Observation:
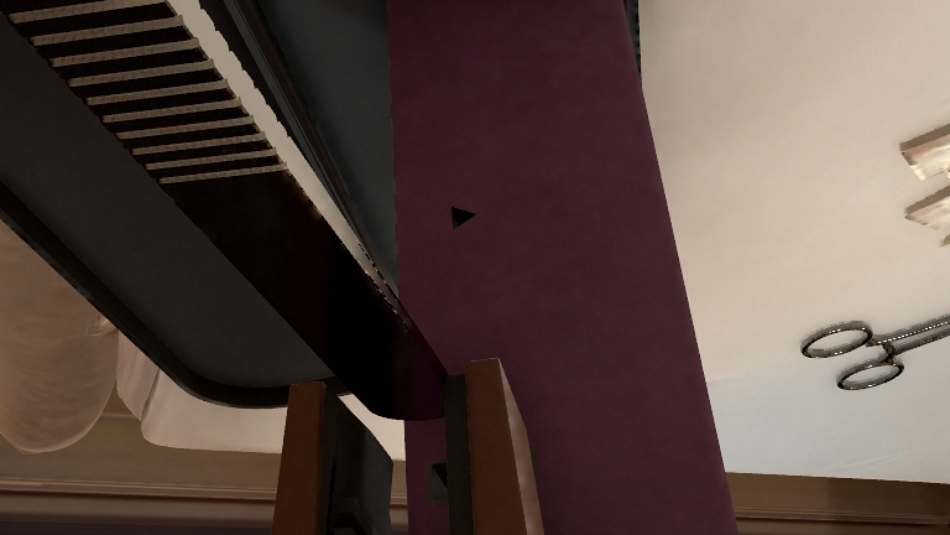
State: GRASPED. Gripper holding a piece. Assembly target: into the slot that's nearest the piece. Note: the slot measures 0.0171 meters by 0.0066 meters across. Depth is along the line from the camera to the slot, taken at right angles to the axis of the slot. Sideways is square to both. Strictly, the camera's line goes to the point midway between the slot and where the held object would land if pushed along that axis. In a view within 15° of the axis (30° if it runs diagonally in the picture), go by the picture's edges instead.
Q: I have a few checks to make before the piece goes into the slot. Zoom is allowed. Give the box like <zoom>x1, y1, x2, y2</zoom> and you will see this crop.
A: <zoom>290, 185, 640, 535</zoom>
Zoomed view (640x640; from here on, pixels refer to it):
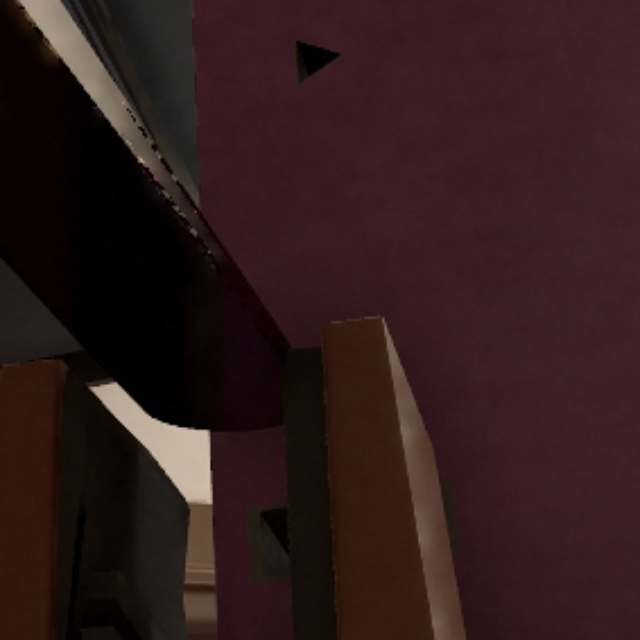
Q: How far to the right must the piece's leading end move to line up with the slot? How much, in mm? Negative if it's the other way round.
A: 2.8
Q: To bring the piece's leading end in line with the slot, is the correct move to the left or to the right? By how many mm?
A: Right, 2.8 mm
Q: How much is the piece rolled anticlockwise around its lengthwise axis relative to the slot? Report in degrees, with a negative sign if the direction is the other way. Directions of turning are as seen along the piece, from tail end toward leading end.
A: -4
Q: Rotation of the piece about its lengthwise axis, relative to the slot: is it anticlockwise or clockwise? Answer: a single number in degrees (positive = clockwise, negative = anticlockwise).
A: 4
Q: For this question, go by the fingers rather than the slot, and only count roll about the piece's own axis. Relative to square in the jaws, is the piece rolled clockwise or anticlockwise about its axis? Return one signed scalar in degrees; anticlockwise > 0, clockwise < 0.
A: -3
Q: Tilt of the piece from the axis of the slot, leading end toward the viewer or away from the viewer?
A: Away
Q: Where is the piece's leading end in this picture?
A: x=245, y=417
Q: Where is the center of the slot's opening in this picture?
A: x=350, y=531
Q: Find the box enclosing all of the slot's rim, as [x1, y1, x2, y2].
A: [258, 485, 445, 578]
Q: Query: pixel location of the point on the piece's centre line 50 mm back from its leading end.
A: x=38, y=156
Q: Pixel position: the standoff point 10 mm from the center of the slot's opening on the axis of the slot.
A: x=330, y=494
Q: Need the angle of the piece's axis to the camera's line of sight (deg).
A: 20 degrees
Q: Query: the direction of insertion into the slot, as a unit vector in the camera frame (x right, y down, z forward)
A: [0.19, 0.50, 0.84]
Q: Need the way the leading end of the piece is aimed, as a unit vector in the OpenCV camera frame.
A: [0.17, 0.41, 0.90]
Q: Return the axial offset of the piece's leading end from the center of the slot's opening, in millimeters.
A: 32.1 mm
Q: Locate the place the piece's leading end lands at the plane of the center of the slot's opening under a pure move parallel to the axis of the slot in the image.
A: x=326, y=549
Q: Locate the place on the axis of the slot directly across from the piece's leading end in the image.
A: x=275, y=397
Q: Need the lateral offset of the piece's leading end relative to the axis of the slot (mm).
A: 2.8 mm
